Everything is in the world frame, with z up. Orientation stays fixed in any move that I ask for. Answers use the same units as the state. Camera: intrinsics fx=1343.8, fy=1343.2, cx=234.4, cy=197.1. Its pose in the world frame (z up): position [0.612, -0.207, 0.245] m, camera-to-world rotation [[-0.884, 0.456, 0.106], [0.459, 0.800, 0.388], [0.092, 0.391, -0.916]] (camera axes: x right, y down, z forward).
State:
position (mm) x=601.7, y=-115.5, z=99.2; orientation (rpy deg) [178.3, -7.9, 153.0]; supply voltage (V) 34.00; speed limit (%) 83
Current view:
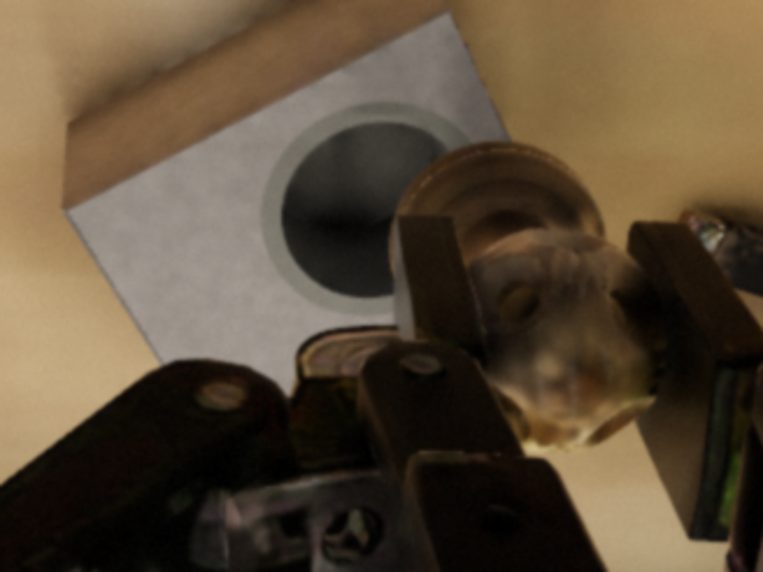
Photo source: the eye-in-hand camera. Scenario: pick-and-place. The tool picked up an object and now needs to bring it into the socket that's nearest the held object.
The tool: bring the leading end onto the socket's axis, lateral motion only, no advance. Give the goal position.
x=615.5, y=-116.3, z=99.2
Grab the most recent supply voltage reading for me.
34.00 V
